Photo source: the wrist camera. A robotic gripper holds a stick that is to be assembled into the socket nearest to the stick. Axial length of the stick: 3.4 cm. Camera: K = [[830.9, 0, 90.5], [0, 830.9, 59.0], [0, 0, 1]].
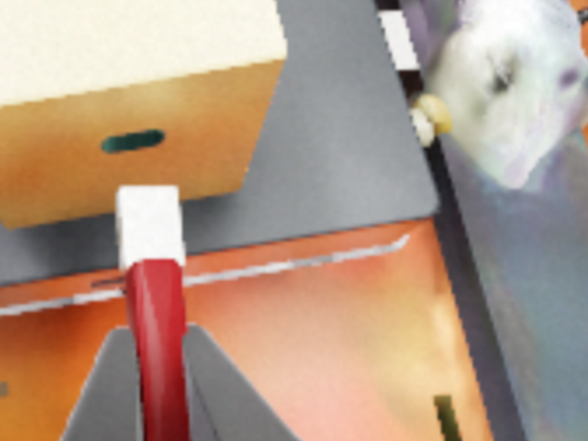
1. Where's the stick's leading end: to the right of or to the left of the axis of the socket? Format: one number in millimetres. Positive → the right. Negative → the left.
1
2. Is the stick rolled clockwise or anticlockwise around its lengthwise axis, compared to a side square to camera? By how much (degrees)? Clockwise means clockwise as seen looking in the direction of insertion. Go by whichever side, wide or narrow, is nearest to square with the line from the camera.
Hard to tell from this view: somewhere between 17 degrees clockwise and 11 degrees anticlockwise. I'd look again from closer, or from another side.
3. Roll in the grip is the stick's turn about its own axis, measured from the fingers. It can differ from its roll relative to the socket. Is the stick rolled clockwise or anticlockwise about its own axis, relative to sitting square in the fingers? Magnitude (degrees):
Unclear from this view: probably between 24 degrees clockwise and 5 degrees anticlockwise. I'd look again from closer, or from another side.
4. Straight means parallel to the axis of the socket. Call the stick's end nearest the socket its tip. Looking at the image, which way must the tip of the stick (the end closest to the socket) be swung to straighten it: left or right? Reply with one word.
left
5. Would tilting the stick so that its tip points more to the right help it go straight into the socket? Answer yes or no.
no
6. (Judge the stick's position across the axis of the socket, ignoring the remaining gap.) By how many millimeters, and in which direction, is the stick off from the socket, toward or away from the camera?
7 mm toward the camera
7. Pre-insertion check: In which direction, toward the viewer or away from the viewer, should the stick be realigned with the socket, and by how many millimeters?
Away from the viewer, 7 mm
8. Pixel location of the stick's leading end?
x=145, y=189
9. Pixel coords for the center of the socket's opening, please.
x=133, y=141
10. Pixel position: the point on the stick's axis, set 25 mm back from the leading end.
x=162, y=387
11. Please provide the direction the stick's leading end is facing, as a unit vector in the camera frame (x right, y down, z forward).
[-0.05, -0.92, 0.39]
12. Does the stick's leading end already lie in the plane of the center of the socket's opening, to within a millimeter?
no
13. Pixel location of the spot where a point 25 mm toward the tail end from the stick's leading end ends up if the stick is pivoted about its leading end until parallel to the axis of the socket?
x=181, y=385
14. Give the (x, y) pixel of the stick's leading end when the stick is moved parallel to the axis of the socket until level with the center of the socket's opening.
x=134, y=125
